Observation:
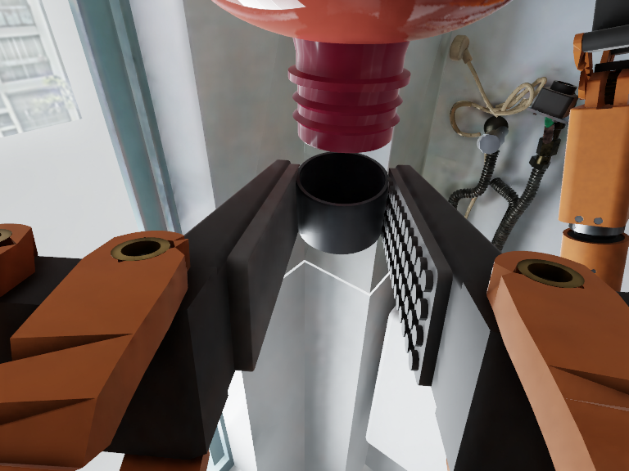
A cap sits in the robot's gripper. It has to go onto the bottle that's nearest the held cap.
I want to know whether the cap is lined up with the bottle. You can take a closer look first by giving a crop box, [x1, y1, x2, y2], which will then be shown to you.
[230, 70, 430, 270]
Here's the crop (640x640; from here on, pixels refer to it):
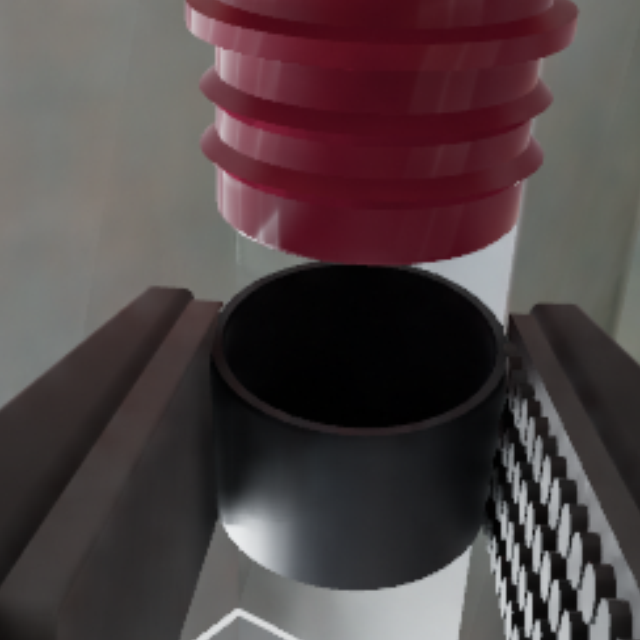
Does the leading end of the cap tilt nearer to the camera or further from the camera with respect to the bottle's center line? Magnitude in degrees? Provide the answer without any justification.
Nearer, 10°
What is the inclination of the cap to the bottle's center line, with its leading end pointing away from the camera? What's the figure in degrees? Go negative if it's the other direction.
-10
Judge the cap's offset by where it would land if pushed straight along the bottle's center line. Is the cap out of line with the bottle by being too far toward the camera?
No
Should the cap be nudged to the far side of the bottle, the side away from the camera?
No
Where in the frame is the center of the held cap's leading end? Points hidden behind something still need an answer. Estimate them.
(359, 339)
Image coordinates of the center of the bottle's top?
(366, 211)
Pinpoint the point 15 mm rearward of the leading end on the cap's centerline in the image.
(350, 470)
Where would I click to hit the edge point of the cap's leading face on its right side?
(513, 347)
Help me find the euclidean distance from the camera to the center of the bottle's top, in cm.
9.0 cm
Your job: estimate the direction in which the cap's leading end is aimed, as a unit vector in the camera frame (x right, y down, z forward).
[0.00, -0.71, -0.71]
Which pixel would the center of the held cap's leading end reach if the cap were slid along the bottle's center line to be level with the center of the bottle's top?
(369, 180)
